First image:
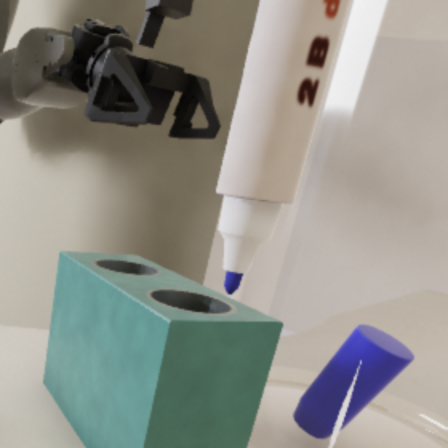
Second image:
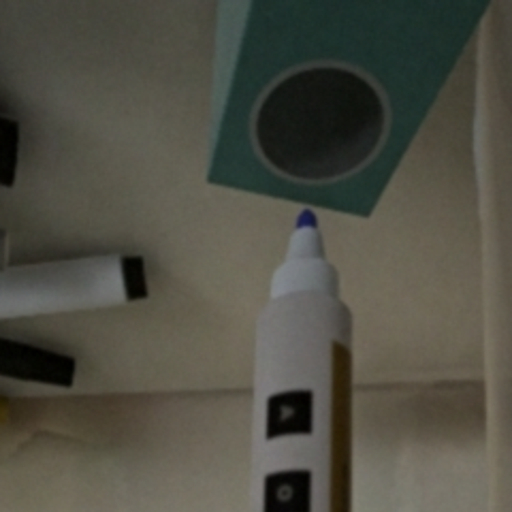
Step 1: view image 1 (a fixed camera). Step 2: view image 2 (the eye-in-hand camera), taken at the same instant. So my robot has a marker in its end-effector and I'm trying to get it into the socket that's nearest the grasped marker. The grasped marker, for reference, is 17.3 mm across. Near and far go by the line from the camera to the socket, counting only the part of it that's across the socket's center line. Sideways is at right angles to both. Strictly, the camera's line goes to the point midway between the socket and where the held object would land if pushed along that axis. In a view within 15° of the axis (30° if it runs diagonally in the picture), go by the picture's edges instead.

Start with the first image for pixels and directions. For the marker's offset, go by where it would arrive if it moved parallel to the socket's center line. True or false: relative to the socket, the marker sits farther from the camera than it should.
False
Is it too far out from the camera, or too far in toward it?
Too far in toward the camera, 8.2 mm.
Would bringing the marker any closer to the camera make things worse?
Yes
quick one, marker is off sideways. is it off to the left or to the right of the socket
to the right
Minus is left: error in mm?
9.1 mm
